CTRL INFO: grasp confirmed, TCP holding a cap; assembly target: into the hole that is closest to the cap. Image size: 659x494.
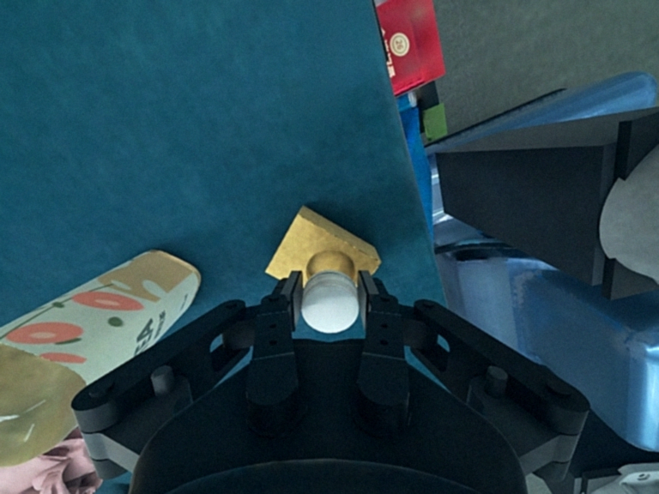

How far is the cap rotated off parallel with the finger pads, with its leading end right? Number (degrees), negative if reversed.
0
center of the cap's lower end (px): (330, 294)
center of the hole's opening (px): (330, 271)
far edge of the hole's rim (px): (330, 292)
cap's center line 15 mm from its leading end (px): (330, 307)
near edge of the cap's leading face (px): (330, 269)
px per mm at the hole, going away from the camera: 1.1
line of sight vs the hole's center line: 27°
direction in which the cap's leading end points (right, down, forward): [0.00, -0.36, 0.93]
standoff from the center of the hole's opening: 35.3 mm
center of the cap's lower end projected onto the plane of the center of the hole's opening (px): (330, 271)
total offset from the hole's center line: 0.5 mm
